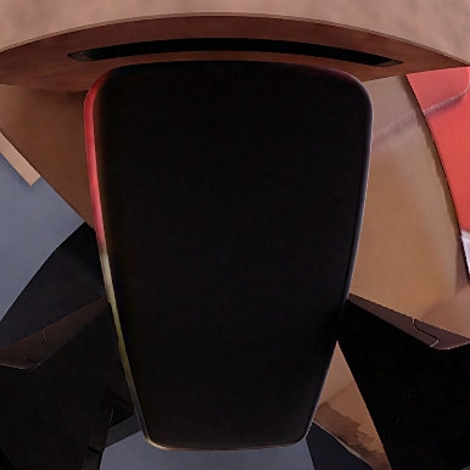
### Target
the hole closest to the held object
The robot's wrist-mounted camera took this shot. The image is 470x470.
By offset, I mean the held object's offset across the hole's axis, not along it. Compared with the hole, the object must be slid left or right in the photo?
Right

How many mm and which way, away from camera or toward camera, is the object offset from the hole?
3.6 mm away from the camera.

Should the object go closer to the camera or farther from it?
Closer
